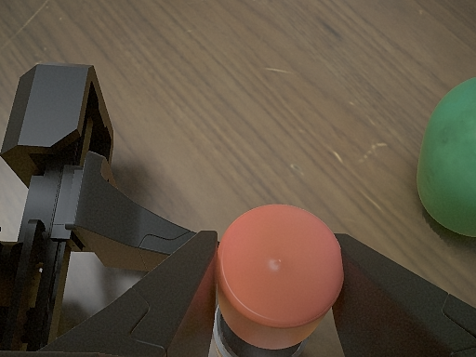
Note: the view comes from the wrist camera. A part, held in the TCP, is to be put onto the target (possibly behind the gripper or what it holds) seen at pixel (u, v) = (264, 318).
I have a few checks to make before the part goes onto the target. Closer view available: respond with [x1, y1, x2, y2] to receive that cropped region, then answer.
[160, 157, 360, 357]
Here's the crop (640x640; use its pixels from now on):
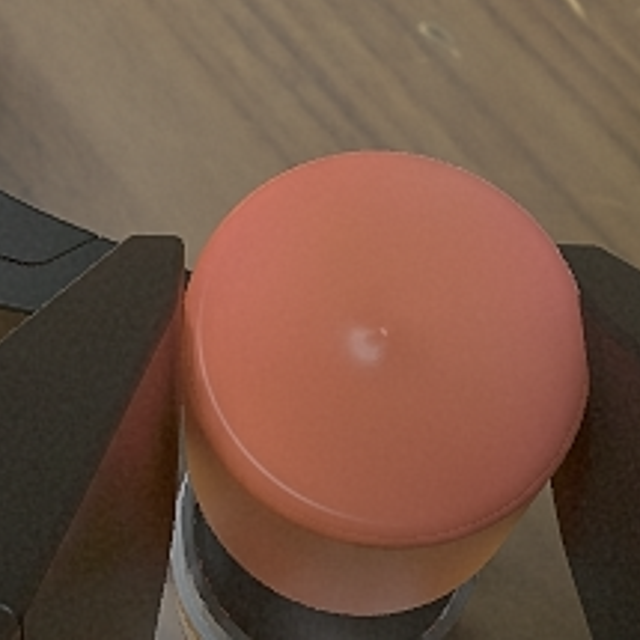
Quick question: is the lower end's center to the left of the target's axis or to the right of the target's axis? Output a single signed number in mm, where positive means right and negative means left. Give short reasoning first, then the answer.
Lower end at (357, 434), target at (333, 517)
Gap along the axis ≈ 4.3 mm
Pushed straight on, it lands at (351, 443)
Its miss has a component of 19.9 px right
Scale that way ≈ 12.24 px/mm
Offset = 19.9 / 12.24 = 1.6 mm
Final answer: 1.6
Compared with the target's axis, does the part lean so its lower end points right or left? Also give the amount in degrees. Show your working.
Lower end at (357, 434)
20 mm back along its center line: (380, 353)
If it were straight, that would be at (388, 383)
The difference has a component of 6.7 px left
At about 14.82 px/mm, that's 6.7 / 14.82 = 0.5 mm
Its tail end leans asin(0.5 / 20) = 1° that way, so its lower end points right
Final answer: Right, 1 deg
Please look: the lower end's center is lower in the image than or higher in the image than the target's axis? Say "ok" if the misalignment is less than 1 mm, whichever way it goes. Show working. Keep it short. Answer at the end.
Lower end at (357, 434), target at (333, 517)
Gap along the axis ≈ 4.3 mm
Pushed straight on, it lands at (351, 443)
Its miss has a component of 74.8 px toward the top of the picture
Scale that way ≈ 12.65 px/mm
Offset = 74.8 / 12.65 = 5.9 mm
Final answer: Higher
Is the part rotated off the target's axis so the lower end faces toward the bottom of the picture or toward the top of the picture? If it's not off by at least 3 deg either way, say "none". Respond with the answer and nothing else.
Down
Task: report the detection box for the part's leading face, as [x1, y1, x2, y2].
[185, 272, 528, 615]
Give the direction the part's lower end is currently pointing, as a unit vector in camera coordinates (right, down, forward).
[-0.01, 0.49, 0.87]
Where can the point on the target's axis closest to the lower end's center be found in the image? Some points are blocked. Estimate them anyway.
(338, 511)
